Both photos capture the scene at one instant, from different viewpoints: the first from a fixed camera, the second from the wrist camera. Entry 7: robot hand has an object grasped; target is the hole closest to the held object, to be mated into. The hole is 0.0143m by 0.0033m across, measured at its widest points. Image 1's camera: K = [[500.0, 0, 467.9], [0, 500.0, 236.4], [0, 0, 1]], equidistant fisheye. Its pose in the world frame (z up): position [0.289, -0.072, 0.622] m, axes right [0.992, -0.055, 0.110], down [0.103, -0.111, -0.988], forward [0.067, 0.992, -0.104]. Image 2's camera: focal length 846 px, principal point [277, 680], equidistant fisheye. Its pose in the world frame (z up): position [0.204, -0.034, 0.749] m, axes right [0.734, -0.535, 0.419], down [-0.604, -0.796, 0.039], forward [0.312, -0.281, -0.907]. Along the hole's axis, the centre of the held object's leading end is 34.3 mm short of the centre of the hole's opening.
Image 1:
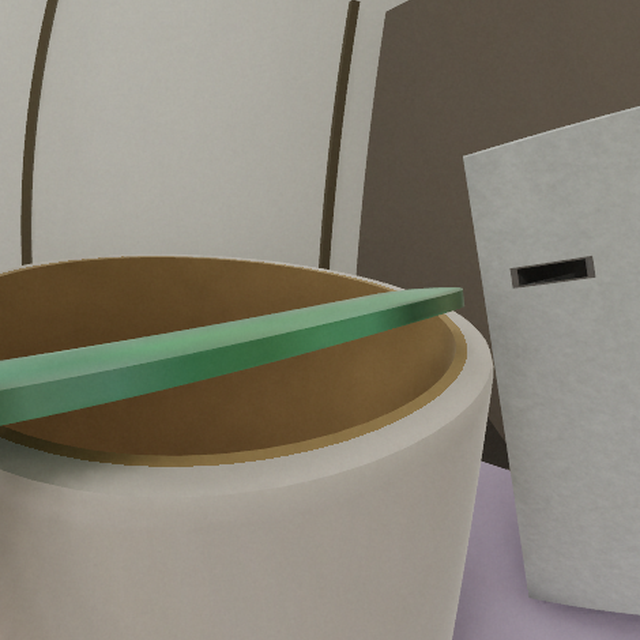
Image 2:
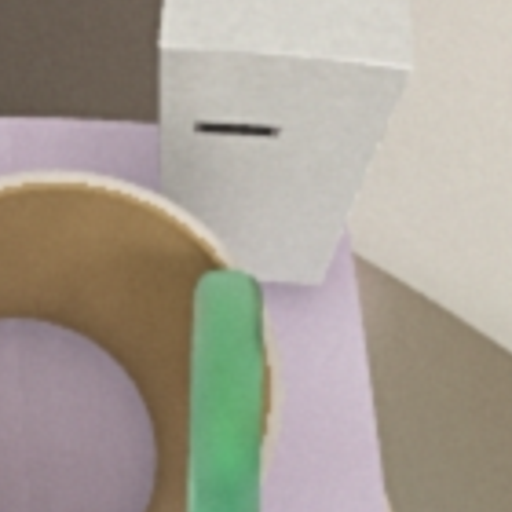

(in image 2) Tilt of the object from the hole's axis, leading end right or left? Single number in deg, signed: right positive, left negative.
0
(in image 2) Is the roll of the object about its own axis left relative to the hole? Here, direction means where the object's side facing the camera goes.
no
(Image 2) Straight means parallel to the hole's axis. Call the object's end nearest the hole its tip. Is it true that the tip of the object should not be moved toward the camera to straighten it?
Yes
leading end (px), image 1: [438, 295]
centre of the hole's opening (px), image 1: [551, 272]
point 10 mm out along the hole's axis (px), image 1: [527, 278]
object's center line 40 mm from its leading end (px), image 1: [130, 363]
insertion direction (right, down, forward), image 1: [0.56, -0.03, 0.83]
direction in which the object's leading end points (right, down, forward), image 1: [0.54, -0.05, 0.84]
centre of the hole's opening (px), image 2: [236, 129]
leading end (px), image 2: [228, 271]
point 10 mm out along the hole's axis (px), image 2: [235, 168]
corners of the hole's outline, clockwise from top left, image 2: [202, 123], [272, 127], [270, 136], [201, 132]
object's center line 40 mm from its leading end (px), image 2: [224, 472]
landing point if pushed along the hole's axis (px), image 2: [234, 129]
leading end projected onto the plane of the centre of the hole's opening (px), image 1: [549, 272]
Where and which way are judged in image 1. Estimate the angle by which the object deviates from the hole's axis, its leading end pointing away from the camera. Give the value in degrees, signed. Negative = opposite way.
0
